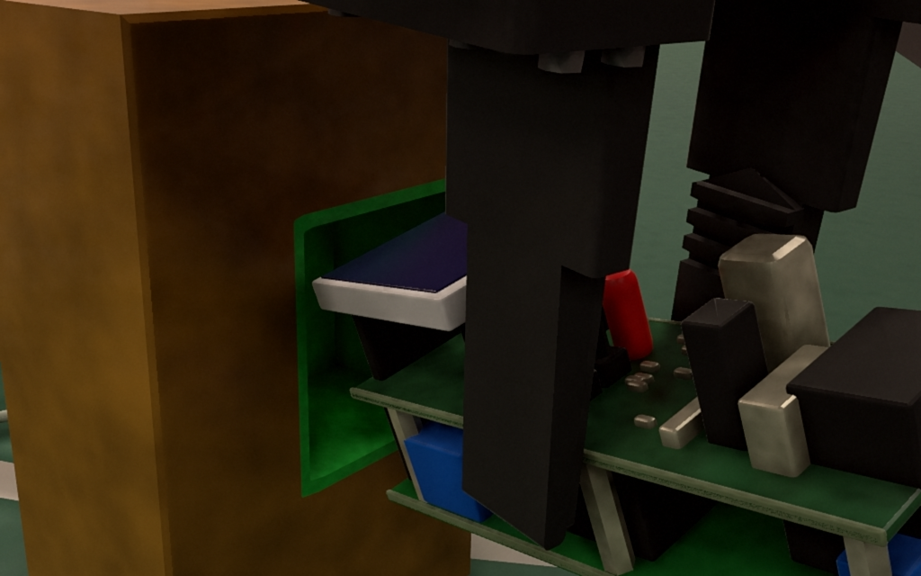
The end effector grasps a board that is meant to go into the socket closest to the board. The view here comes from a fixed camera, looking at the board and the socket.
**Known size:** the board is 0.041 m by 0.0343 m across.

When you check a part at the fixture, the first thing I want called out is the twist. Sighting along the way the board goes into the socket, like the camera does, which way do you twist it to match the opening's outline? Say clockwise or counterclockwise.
clockwise

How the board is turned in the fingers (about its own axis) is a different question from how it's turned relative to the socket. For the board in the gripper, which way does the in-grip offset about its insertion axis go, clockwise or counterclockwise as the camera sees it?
counterclockwise

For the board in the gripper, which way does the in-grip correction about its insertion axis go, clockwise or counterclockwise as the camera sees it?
clockwise

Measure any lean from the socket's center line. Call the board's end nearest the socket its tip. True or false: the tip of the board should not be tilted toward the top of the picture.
False

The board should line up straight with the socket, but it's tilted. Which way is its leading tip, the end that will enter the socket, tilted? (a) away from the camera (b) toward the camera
a

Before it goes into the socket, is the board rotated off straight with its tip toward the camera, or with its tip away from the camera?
It's rotated with its tip away from the camera.
